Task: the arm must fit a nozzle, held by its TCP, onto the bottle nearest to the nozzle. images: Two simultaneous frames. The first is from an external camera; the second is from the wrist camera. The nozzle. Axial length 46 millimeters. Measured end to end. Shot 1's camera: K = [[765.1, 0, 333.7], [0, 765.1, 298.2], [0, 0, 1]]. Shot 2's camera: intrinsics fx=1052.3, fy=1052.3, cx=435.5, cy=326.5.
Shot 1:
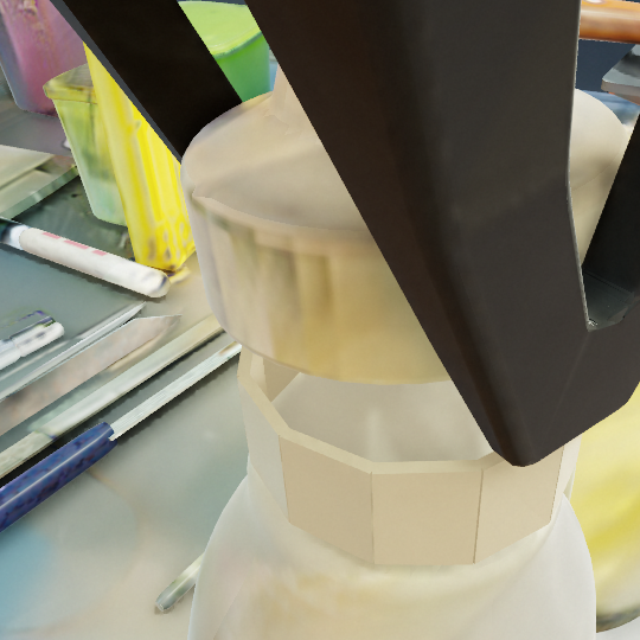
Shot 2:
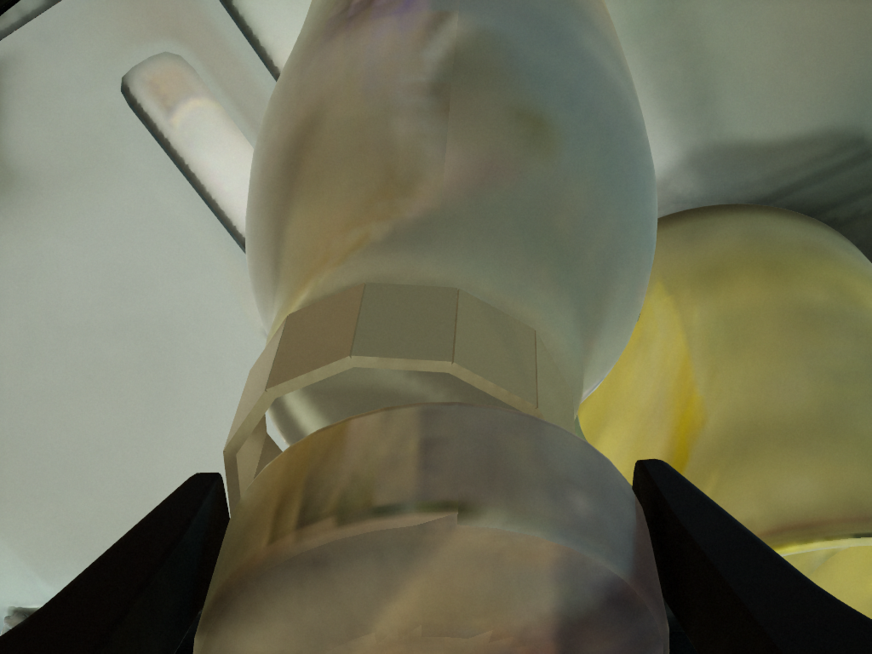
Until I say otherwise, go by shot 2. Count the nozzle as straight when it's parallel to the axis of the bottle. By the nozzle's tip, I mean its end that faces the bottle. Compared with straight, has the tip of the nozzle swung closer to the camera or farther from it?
farther

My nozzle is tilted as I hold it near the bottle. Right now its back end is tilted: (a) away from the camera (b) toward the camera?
b

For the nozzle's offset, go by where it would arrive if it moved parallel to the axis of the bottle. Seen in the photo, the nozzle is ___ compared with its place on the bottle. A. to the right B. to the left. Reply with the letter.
A

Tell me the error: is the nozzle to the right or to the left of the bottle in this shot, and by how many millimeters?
To the right, 4.5 millimeters

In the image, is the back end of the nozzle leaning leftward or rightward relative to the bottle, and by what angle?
Rightward, 5°

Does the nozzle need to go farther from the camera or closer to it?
Closer to the camera, by 1.7 mm.

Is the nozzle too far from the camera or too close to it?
Too far from the camera, by 1.7 mm.
